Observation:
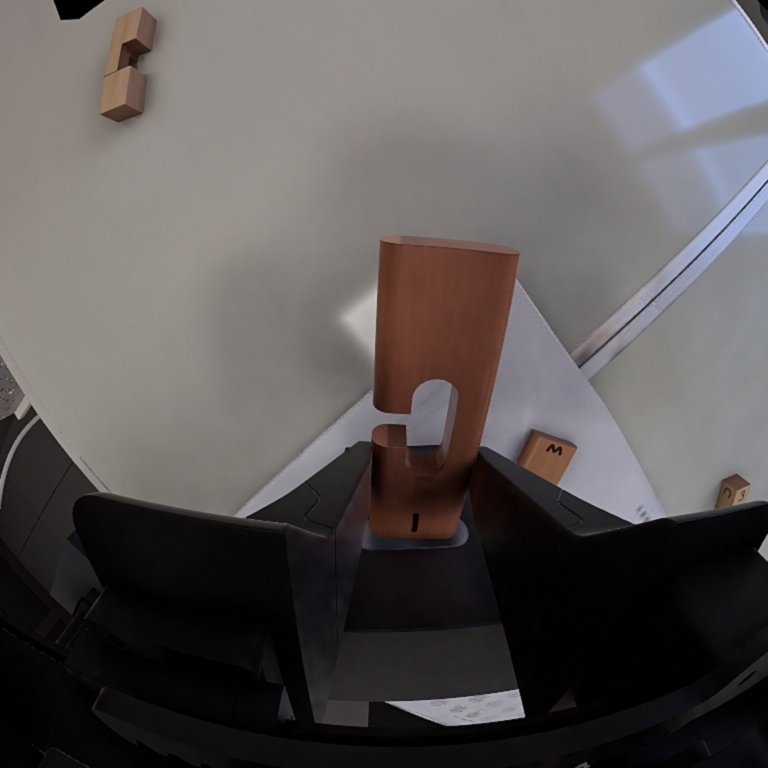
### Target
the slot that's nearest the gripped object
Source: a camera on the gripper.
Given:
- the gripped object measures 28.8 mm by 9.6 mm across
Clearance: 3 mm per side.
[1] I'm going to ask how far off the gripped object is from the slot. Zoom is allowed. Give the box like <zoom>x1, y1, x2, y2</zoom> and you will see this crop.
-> <zoom>160, 220, 580, 640</zoom>
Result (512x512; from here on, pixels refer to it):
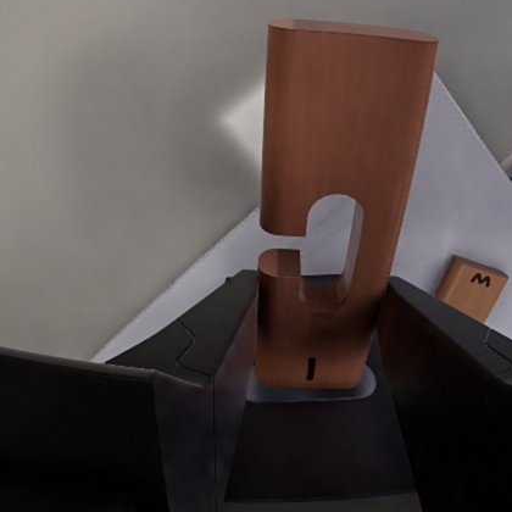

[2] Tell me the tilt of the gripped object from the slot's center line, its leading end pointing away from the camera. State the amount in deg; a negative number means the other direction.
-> 15

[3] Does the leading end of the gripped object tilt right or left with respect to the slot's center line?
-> left

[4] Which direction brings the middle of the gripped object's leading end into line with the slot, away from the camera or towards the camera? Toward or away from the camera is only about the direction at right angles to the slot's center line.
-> away

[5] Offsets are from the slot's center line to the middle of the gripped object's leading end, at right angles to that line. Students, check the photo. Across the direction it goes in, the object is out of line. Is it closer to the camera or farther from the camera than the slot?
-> Closer

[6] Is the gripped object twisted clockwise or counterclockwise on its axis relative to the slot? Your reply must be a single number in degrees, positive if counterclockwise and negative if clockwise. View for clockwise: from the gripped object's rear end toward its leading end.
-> -1
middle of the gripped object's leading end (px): (307, 374)
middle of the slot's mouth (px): (307, 381)
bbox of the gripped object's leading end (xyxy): [254, 358, 360, 389]
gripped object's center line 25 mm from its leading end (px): (318, 310)
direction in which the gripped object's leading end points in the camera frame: [-0.05, 0.85, 0.53]
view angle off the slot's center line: 51°
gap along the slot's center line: 3.9 mm
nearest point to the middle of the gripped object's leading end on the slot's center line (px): (307, 370)
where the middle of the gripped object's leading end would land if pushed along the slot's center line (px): (307, 384)
